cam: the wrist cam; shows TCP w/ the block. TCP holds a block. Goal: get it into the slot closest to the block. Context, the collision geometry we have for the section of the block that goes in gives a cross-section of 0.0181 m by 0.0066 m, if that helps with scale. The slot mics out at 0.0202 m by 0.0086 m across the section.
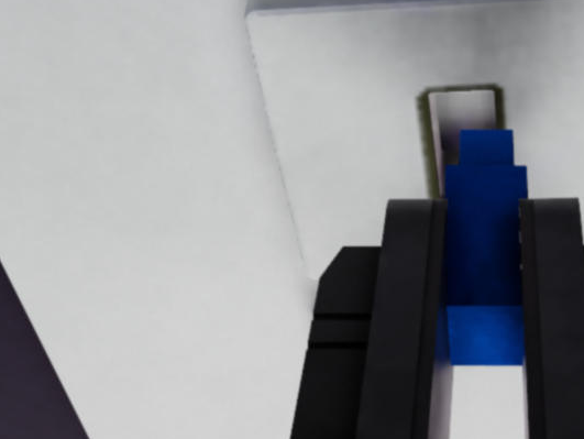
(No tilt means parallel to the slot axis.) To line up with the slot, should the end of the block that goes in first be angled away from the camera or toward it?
toward

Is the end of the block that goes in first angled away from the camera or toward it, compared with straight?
away

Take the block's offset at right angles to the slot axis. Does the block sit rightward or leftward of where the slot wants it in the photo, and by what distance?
Rightward, 3 mm

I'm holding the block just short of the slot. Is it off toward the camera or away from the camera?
It's off toward the camera.

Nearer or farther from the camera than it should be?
nearer

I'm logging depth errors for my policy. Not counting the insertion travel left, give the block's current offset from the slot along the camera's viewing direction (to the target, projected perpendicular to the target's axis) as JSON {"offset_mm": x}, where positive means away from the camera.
{"offset_mm": -3}
